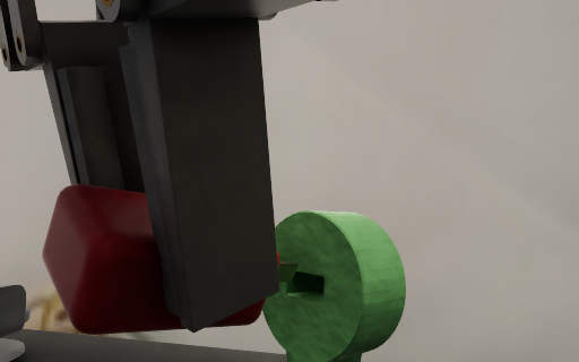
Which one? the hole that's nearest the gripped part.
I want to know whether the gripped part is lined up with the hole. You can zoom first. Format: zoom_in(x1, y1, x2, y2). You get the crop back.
zoom_in(90, 72, 380, 362)
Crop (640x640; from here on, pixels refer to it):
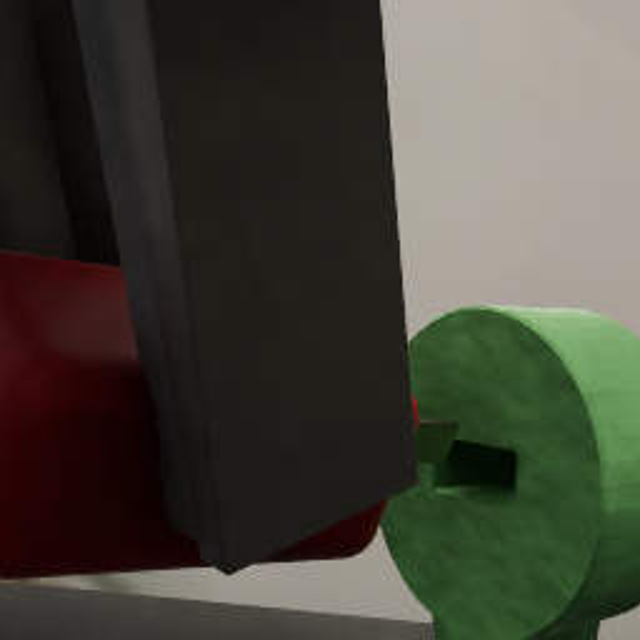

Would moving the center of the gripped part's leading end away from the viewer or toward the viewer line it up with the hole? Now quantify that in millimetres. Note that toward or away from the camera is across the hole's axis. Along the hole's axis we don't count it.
6.9 mm toward

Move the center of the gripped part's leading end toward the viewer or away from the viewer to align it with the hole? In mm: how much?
6.9 mm toward

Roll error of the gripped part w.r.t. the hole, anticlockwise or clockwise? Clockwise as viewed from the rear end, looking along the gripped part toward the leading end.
clockwise

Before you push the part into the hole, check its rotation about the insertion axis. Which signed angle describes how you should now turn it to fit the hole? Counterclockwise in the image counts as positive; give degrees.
+23°

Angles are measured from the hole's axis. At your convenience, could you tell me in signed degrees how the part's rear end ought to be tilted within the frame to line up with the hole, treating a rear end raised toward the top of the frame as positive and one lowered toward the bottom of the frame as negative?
-4°

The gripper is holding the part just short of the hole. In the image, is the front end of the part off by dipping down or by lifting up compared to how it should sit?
down

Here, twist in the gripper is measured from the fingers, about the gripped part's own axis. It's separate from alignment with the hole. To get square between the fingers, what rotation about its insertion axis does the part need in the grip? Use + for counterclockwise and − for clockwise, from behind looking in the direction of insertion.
17°

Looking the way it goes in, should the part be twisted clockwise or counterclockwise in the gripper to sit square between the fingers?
It should be twisted counterclockwise in the gripper.

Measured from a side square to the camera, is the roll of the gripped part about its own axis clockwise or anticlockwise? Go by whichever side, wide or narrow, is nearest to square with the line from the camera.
clockwise

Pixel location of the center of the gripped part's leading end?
(424, 418)

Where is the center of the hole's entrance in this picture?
(473, 471)

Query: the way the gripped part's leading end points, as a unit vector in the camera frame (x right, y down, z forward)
[0.73, 0.14, 0.67]

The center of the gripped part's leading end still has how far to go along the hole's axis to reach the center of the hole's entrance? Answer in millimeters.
1.8 mm

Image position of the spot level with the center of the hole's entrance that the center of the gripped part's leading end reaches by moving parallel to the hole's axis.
(433, 417)

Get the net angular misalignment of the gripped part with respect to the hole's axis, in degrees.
4
